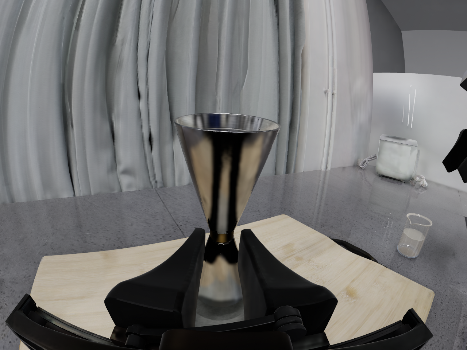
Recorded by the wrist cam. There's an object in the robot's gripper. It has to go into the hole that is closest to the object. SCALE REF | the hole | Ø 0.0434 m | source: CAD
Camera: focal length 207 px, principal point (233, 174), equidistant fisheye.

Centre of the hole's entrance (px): (218, 296)
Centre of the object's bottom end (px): (219, 283)
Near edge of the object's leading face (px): (219, 307)
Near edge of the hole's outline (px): (218, 320)
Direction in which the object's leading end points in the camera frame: [-0.06, 0.91, 0.41]
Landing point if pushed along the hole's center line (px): (219, 286)
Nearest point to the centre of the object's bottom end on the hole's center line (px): (219, 292)

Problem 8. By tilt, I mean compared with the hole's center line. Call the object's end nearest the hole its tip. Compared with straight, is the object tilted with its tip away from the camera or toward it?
It's tilted with its tip away from the camera.

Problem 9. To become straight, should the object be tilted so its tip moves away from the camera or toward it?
It should be tilted so its tip moves toward the camera.

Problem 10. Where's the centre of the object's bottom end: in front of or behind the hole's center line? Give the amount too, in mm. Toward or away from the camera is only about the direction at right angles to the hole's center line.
Behind, 10 mm

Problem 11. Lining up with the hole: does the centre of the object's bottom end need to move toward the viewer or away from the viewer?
Toward
